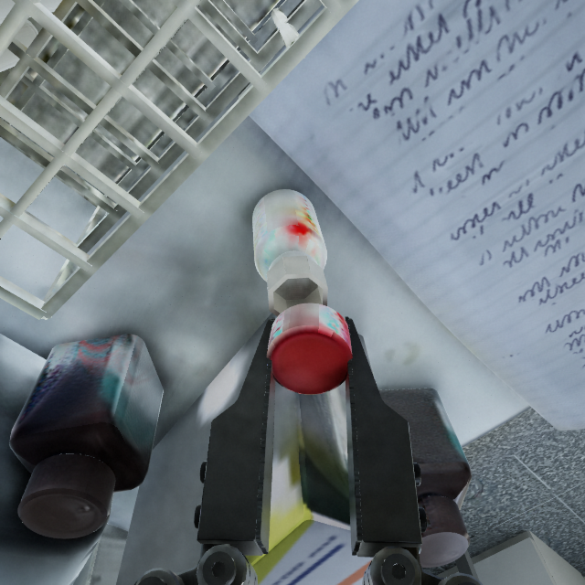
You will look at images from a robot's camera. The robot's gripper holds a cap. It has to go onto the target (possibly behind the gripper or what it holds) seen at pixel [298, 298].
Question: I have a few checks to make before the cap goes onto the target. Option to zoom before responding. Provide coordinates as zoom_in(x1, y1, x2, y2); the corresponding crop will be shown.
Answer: zoom_in(230, 230, 400, 400)
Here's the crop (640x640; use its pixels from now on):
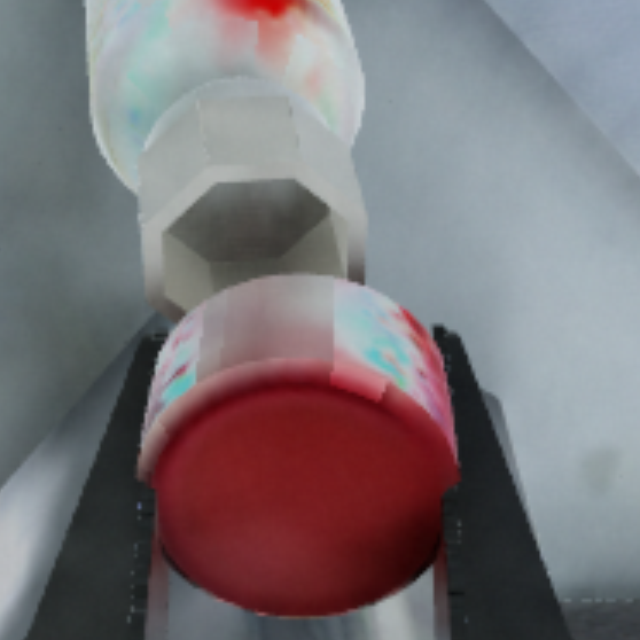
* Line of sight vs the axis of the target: 35 degrees
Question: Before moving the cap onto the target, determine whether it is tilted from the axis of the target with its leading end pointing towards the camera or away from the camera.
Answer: Away
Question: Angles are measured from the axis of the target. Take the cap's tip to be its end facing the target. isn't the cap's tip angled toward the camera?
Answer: no
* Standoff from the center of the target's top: 5 mm
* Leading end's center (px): x=301, y=399
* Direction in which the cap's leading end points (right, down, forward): [0.05, -0.49, 0.87]
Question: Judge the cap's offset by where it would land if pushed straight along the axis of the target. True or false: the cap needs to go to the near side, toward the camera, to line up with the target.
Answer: True
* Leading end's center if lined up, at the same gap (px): x=261, y=293
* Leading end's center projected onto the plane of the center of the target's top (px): x=294, y=362
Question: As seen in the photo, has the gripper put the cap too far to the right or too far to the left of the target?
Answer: It has put it too far to the right.
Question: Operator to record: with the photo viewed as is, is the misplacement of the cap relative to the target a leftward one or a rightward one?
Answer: Rightward
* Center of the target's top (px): x=254, y=257
